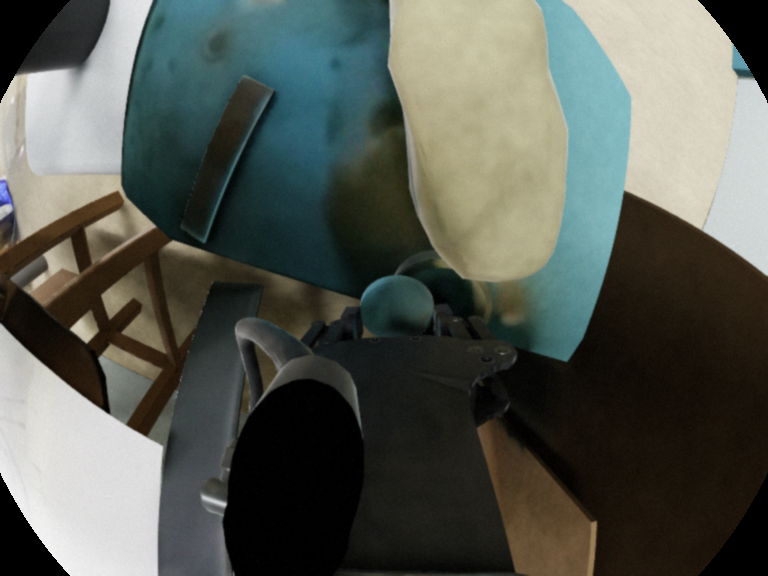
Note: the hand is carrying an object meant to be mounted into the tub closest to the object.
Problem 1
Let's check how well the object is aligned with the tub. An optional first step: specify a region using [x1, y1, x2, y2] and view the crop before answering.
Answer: [230, 130, 540, 440]
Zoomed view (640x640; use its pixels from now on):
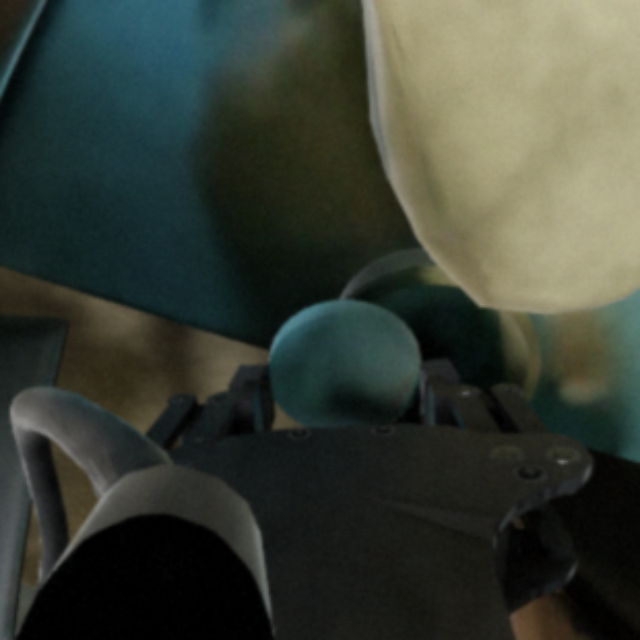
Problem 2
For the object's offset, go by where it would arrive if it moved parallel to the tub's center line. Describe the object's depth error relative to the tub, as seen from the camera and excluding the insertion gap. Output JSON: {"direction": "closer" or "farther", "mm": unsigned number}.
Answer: {"direction": "closer", "mm": 11}
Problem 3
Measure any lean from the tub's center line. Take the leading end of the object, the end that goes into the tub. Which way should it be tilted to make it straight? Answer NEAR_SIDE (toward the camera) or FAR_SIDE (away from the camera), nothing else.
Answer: FAR_SIDE
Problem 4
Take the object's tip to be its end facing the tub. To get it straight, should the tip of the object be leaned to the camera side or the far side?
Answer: Lean it 3° to the far side.
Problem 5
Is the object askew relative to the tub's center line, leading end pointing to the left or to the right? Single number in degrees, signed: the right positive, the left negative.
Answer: -1
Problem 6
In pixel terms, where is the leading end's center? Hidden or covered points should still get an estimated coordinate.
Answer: (345, 360)
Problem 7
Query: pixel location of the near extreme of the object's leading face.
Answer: (337, 297)
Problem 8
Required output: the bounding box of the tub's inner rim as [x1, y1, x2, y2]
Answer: [325, 284, 528, 452]
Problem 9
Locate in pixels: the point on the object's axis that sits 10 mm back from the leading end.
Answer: (345, 381)
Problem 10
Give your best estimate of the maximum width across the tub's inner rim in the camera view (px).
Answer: 205
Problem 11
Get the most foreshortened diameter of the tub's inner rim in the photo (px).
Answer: 166
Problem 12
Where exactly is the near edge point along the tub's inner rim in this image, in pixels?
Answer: (424, 284)
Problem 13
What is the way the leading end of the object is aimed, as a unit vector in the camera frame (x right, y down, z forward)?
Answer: [0.03, -0.56, 0.83]
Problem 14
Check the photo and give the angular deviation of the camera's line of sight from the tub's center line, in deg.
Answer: 36
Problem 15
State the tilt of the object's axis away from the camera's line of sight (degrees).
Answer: 37
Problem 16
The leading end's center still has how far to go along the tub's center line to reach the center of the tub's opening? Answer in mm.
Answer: 4 mm
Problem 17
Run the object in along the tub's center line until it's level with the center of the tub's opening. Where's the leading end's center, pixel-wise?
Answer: (345, 352)
